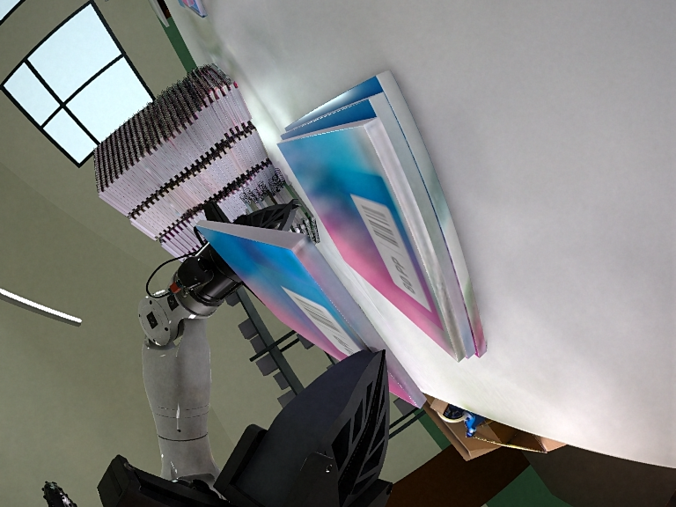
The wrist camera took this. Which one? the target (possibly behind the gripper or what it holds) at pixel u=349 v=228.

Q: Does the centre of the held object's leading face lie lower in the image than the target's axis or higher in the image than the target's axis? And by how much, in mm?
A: lower, 17.1 mm
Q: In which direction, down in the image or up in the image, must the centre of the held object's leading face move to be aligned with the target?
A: up
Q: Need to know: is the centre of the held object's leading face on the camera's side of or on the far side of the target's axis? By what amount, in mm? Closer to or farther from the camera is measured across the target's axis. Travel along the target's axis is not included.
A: Unclear from this view: probably between 10.0 mm to the camera's side and 5.0 mm to the far side. I'd look again from closer, or from another side.
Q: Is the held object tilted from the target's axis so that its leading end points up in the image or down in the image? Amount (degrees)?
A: up, 11.9°
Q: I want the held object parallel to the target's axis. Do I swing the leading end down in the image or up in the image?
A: down
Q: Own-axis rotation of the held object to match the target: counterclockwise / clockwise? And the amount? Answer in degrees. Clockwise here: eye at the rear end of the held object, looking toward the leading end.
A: counterclockwise, 1.3°
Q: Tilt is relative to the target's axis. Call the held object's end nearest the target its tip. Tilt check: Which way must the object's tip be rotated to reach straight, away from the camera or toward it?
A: The tip must be rotated 14.9° toward the camera.
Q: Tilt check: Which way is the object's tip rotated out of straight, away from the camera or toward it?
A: The tip is rotated 14.9° away from the camera.
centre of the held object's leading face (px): [289, 296]
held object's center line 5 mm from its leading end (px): [285, 301]
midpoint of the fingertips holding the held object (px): [386, 350]
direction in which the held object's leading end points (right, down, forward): [0.63, -0.68, 0.37]
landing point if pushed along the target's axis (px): [362, 247]
